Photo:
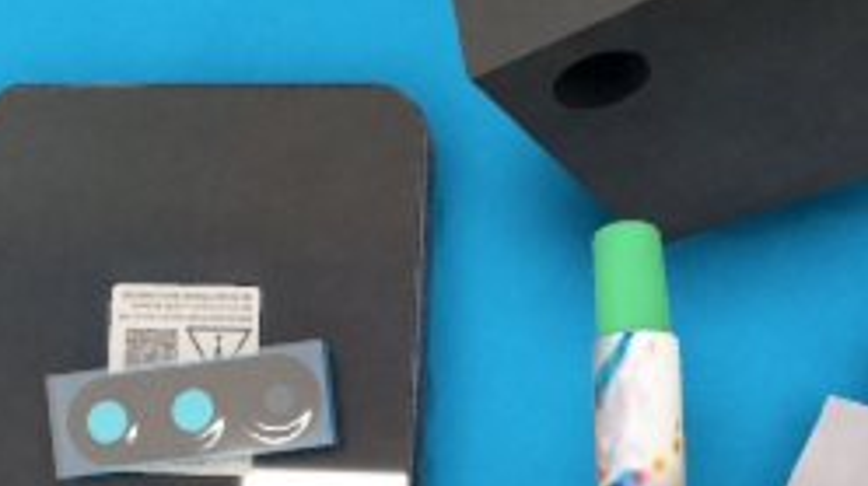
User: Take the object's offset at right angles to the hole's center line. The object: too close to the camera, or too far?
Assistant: Too far

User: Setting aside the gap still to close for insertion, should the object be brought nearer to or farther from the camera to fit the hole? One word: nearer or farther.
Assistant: nearer

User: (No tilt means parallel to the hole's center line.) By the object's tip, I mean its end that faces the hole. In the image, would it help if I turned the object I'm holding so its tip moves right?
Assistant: No

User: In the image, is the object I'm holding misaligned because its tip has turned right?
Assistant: Yes

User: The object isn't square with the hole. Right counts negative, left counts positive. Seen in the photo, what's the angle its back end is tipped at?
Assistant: 8°
